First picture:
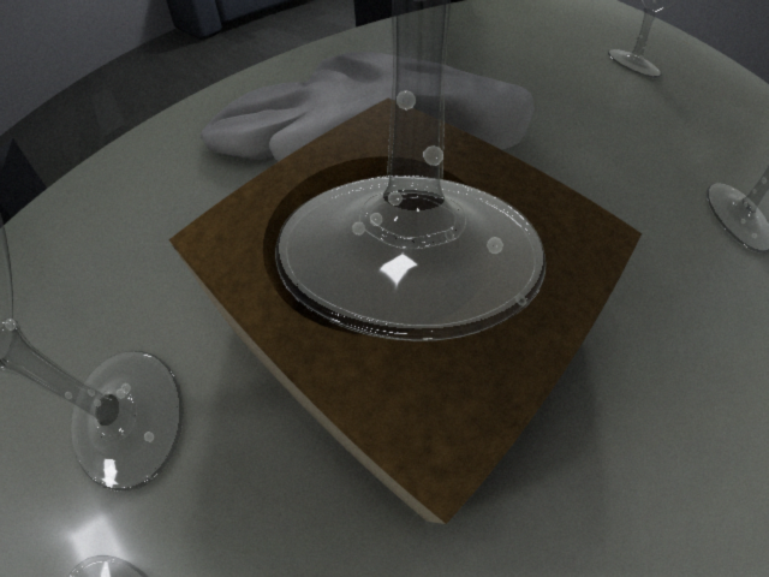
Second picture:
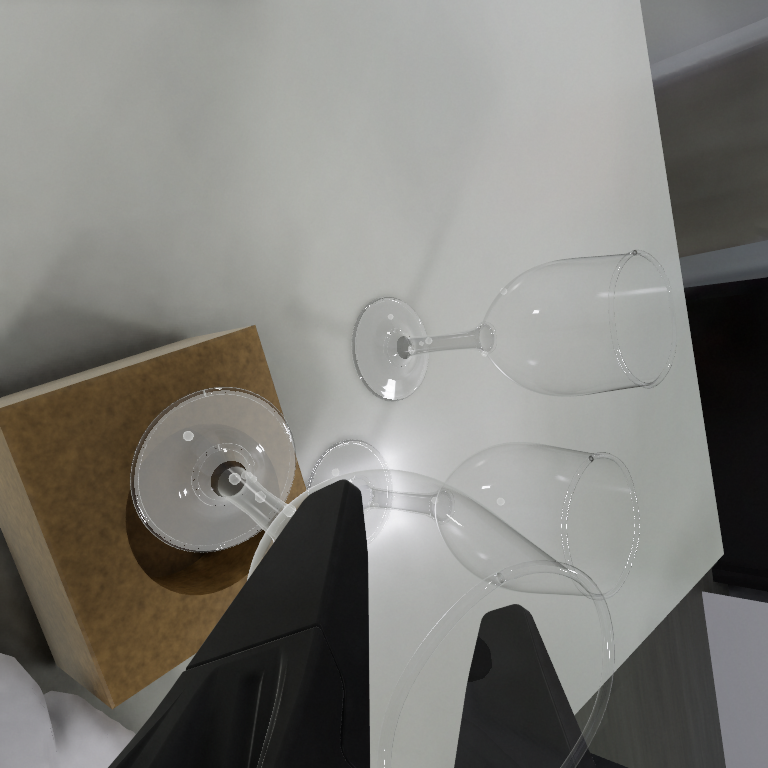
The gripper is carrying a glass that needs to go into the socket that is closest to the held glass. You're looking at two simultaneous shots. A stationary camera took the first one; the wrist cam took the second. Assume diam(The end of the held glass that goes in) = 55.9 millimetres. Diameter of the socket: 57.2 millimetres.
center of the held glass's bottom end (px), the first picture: [411, 242]
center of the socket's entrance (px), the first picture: [378, 228]
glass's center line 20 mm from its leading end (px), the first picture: [416, 152]
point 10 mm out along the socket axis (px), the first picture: [375, 198]
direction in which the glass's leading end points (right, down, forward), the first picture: [-0.01, 0.76, 0.65]
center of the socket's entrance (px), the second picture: [209, 508]
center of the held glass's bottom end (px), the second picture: [217, 469]
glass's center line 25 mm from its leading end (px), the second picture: [245, 493]
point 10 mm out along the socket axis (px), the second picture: [224, 510]
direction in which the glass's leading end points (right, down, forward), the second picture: [-0.54, -0.18, 0.82]
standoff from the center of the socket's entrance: 8.0 mm
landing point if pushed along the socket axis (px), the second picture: [205, 468]
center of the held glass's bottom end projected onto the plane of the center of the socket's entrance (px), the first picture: [410, 265]
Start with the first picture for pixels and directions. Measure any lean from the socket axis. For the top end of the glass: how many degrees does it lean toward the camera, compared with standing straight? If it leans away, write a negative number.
-16.0°
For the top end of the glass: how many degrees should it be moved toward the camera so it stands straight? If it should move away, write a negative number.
+16.0°
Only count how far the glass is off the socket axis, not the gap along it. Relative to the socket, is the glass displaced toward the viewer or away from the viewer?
Toward the viewer
